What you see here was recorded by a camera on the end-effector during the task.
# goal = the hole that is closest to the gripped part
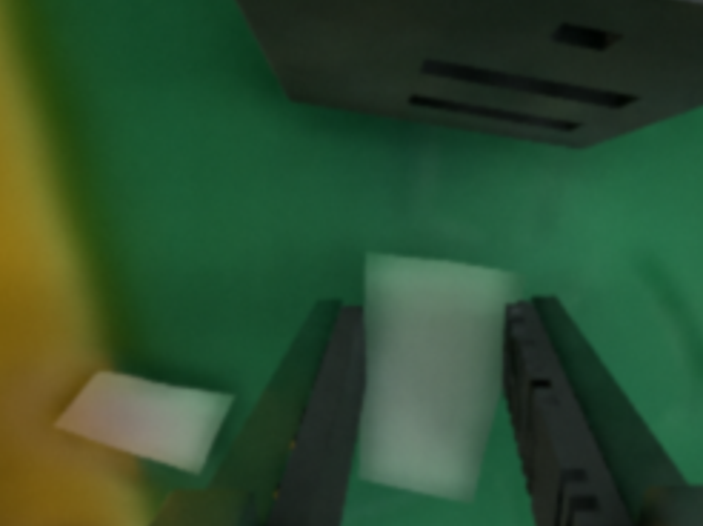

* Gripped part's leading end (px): (446, 261)
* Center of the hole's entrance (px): (527, 85)
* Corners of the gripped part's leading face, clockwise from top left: (365, 249), (527, 272), (526, 273), (369, 250)
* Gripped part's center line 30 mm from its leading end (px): (417, 463)
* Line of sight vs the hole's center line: 78 degrees
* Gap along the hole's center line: 23 mm
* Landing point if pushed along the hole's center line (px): (473, 77)
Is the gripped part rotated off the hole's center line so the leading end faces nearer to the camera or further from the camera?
Further
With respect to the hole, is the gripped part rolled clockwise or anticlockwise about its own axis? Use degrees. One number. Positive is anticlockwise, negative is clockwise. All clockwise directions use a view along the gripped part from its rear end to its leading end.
11
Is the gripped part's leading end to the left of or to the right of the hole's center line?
Left
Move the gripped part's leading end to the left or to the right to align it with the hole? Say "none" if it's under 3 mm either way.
Right
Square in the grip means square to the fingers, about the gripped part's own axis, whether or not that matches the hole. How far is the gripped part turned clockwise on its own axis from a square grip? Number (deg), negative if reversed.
-5
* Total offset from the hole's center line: 7 mm
